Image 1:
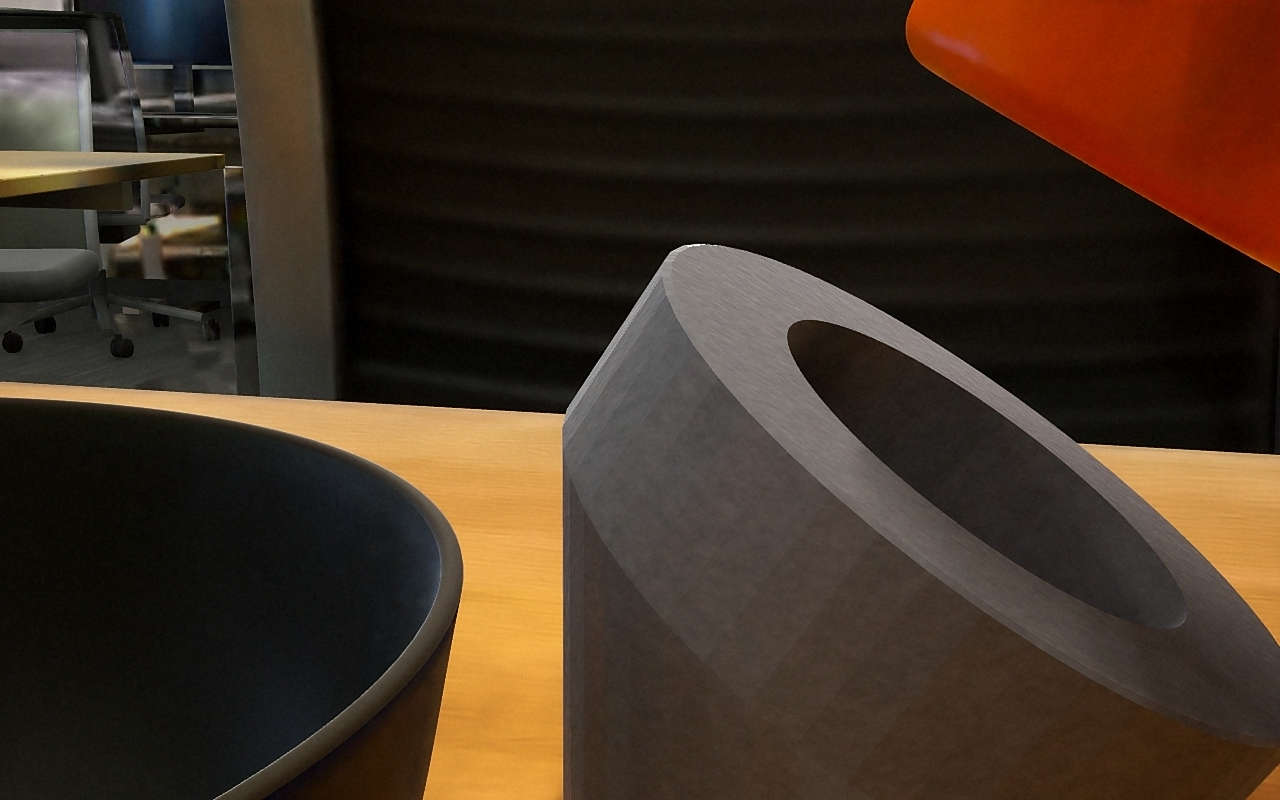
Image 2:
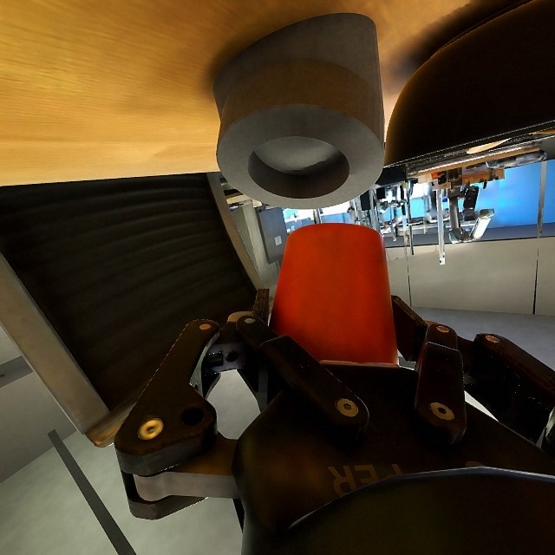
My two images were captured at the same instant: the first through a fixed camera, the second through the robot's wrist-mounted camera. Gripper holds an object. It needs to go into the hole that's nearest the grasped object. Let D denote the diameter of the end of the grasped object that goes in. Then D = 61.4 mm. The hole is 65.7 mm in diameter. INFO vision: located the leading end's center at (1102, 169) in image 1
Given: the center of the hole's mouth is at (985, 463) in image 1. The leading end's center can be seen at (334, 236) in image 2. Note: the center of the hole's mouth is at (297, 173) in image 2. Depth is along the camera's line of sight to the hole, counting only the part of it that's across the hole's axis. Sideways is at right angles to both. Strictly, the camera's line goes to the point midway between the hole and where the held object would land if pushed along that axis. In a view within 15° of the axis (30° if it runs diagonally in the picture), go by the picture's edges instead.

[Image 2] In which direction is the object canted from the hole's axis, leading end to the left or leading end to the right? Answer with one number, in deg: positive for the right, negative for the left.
0
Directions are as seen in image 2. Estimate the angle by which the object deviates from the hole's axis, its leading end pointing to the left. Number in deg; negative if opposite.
0
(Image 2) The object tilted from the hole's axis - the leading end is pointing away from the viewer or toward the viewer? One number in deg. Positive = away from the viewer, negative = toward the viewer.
-5
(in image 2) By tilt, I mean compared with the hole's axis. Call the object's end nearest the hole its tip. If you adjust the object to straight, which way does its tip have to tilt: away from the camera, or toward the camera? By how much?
Away from the camera, 5 degrees
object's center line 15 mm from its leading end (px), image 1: (1177, 53)
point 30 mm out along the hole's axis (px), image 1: (1123, 287)
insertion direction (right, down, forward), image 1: [-0.53, 0.78, 0.33]
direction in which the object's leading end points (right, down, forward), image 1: [-0.48, 0.83, 0.29]
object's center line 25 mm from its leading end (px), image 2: (331, 276)
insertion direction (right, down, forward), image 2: [0.09, -0.98, 0.19]
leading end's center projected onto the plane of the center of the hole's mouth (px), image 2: (337, 174)
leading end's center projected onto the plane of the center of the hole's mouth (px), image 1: (892, 448)
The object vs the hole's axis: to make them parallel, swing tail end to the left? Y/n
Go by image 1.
no
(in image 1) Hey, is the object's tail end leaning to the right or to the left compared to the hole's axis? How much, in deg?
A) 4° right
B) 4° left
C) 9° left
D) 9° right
B
